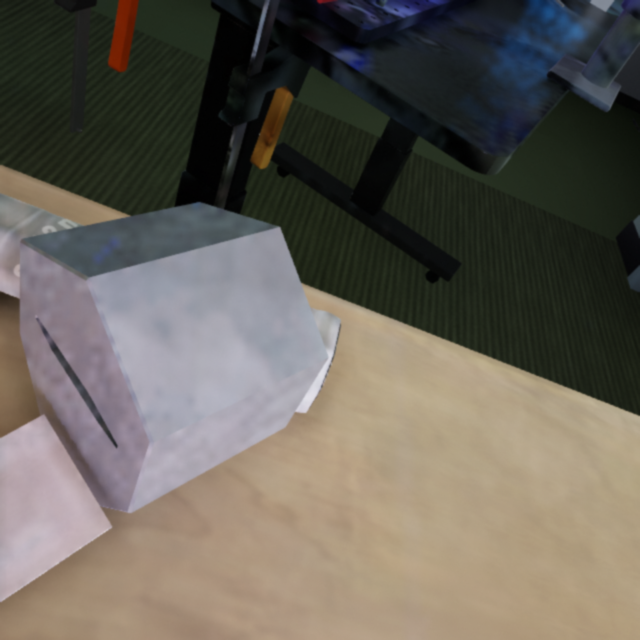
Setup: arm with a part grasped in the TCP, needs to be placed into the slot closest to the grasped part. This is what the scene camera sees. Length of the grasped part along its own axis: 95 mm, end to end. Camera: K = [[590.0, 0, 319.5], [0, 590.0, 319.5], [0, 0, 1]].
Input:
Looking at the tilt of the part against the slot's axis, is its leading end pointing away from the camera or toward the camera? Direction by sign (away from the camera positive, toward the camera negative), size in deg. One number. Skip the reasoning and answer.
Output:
-14

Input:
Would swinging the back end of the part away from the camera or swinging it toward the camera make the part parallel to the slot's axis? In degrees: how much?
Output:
14 degrees toward

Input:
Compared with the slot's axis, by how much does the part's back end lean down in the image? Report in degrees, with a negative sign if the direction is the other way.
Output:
7

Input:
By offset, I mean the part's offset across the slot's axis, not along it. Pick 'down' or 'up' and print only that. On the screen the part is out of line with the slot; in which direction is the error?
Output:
down

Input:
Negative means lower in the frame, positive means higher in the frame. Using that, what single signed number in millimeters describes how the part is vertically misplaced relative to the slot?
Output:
-20 mm

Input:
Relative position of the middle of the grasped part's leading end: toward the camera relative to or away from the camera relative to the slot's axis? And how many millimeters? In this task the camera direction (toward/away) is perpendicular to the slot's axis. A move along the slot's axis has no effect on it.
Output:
17 mm away

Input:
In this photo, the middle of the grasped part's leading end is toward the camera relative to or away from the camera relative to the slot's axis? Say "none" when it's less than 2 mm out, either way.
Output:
Away
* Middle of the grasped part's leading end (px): (77, 468)
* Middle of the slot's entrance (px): (74, 378)
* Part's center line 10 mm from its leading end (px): (37, 492)
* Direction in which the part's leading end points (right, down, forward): [0.77, -0.47, 0.43]
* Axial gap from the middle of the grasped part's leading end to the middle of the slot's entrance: 3 mm
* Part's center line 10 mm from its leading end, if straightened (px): (35, 487)
